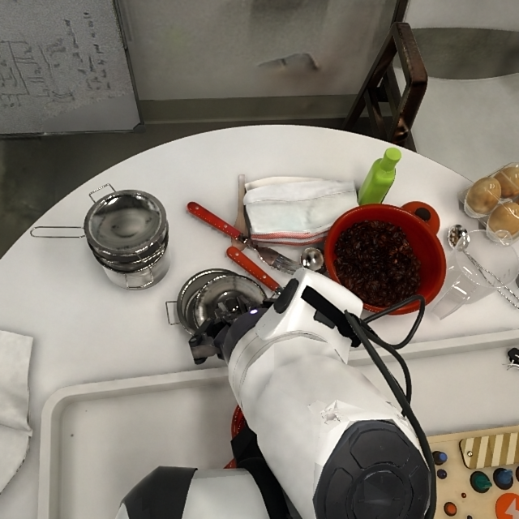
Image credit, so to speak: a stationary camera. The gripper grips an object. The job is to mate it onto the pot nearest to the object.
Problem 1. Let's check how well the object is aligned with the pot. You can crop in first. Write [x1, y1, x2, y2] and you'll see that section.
[90, 180, 310, 400]
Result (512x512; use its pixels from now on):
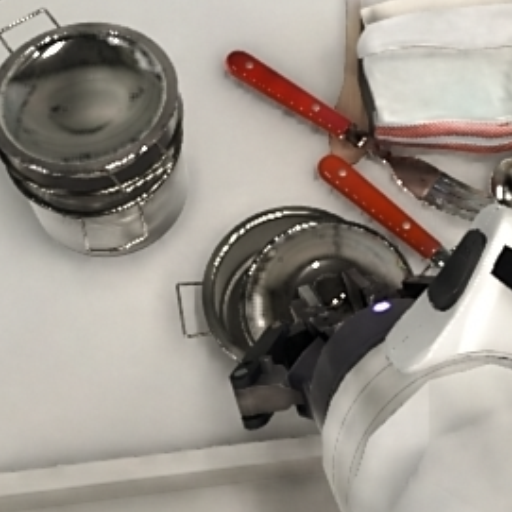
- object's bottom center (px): (329, 301)
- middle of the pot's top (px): (294, 288)
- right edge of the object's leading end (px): (419, 300)
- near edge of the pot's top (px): (293, 379)
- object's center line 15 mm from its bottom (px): (329, 291)
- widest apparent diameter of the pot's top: 186 px
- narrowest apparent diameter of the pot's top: 172 px
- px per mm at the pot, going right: 1.9
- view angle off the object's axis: 20°
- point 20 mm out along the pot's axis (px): (294, 275)
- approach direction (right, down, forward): [-0.07, 0.43, 0.90]
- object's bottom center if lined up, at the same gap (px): (294, 282)
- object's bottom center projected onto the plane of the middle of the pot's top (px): (329, 307)
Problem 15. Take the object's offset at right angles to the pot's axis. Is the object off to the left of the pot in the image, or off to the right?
It's off to the right.
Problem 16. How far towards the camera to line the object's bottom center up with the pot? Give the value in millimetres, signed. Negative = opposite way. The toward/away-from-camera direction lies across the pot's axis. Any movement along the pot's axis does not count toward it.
-10.6
